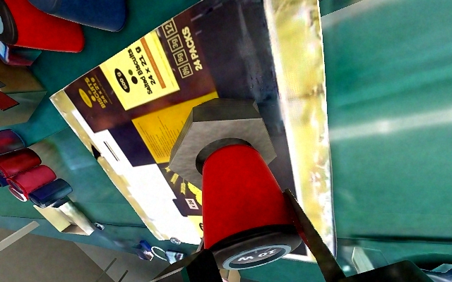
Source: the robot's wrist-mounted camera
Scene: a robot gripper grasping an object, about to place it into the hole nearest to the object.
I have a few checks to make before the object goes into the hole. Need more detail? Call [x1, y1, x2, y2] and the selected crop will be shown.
[150, 90, 340, 280]
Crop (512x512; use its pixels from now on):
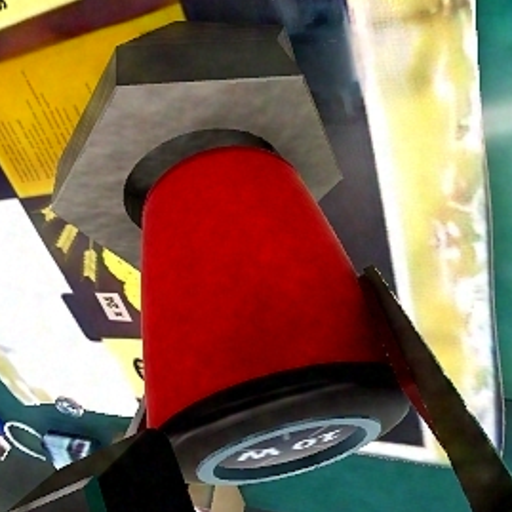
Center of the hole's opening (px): [206, 193]
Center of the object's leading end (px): [224, 208]
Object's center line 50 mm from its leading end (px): [252, 313]
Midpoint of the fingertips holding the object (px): [273, 354]
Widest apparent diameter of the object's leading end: 162 px
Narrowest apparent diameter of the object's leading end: 109 px
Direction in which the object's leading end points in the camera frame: [-0.16, -0.59, 0.79]
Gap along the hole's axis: 10 mm
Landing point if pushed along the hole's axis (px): [219, 191]
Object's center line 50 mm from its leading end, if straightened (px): [254, 316]
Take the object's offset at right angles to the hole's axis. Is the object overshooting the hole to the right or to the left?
right
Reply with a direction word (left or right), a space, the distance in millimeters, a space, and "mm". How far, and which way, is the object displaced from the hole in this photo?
right 6 mm
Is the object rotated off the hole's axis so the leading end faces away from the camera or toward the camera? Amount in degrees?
Away, 3 degrees
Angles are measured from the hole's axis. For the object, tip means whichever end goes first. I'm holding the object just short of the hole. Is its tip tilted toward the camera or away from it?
Away from the camera.
